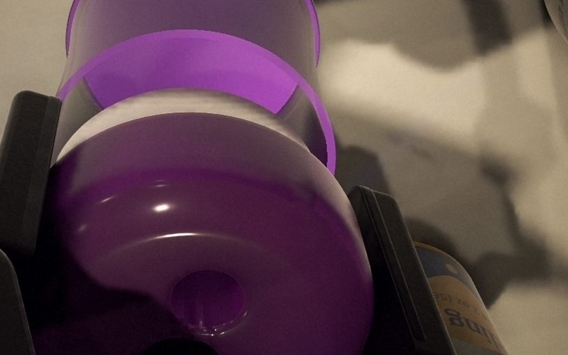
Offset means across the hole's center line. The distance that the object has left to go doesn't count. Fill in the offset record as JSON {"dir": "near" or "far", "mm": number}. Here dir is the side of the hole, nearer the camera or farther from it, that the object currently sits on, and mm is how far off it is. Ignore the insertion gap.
{"dir": "far", "mm": 3.7}
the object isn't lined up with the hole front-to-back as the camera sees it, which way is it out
back, away from the camera
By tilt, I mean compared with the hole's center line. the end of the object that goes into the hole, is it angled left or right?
left
